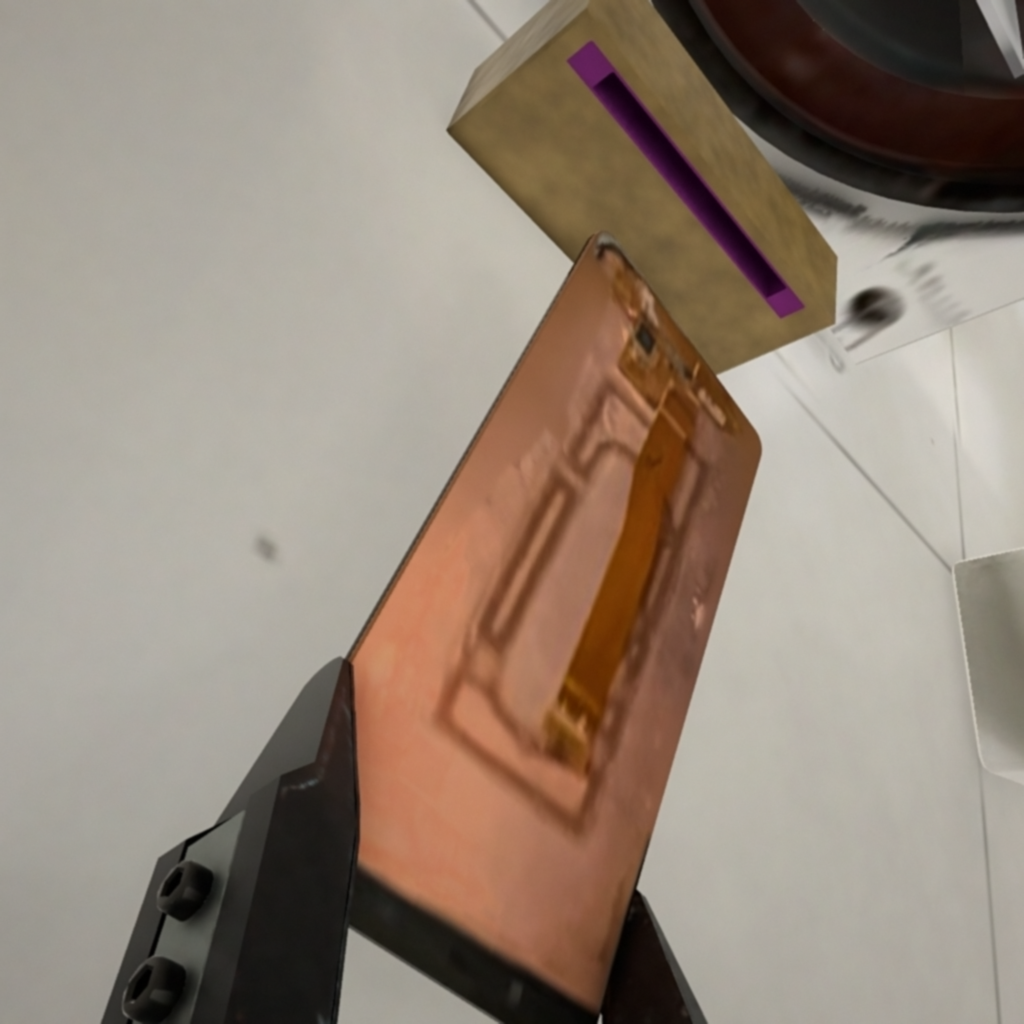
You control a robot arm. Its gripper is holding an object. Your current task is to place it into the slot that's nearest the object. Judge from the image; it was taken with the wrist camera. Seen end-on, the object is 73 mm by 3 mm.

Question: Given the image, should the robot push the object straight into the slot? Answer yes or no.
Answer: No. Swing the object's tail end 8 degrees right and 5 degrees farther from the camera, pivoting on its leading end. Move the object 3.5 mm left and 14.6 mm closer to the camera. Then slide it straight in.
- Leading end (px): [686, 342]
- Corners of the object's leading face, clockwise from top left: [600, 234], [610, 228], [761, 437], [751, 440]
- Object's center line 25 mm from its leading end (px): [659, 409]
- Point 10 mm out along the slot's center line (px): [692, 219]
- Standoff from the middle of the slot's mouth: 37.7 mm
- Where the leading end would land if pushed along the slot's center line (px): [702, 244]
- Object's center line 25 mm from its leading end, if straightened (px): [673, 418]
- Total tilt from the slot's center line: 10 degrees
